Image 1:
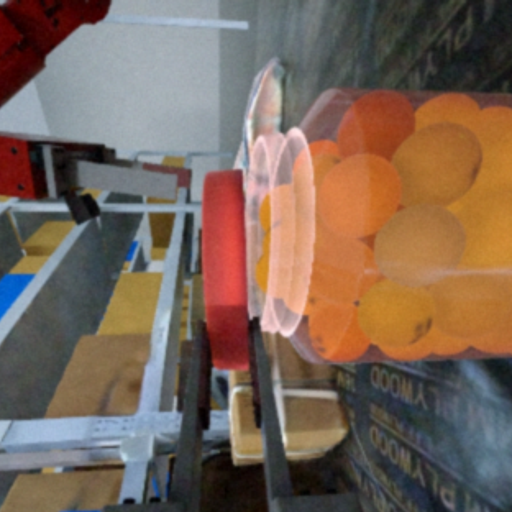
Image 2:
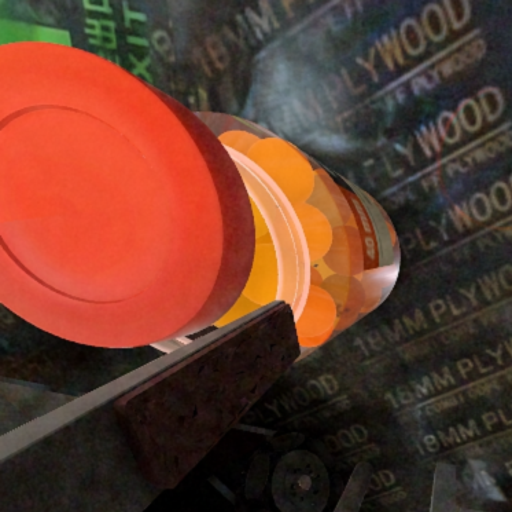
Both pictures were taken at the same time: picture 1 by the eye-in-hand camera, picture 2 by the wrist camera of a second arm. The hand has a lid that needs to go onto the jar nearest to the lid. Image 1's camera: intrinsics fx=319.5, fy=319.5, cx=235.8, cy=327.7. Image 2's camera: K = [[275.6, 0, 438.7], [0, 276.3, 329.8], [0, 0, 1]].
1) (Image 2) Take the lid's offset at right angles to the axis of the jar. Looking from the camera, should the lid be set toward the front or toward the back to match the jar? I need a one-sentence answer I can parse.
It should be set toward the front.

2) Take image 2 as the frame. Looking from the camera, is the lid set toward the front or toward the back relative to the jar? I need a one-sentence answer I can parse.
It is set toward the back.

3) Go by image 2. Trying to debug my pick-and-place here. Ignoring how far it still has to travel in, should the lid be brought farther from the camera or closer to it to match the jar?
Closer

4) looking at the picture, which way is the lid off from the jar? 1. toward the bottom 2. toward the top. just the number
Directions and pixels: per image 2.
2

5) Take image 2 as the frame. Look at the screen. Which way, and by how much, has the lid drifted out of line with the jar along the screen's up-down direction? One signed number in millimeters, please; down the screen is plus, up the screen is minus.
-18.7 mm

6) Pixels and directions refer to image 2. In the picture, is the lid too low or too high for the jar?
It's too high in the picture.

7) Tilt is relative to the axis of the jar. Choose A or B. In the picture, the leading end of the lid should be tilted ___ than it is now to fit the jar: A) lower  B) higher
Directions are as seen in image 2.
B

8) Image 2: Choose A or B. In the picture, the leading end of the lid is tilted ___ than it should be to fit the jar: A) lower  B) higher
A

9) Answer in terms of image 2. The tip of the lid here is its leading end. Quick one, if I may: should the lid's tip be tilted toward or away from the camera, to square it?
Toward

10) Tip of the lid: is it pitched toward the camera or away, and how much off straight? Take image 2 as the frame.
Away, 4°

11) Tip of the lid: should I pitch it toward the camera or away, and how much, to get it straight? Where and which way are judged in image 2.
Toward, 4°
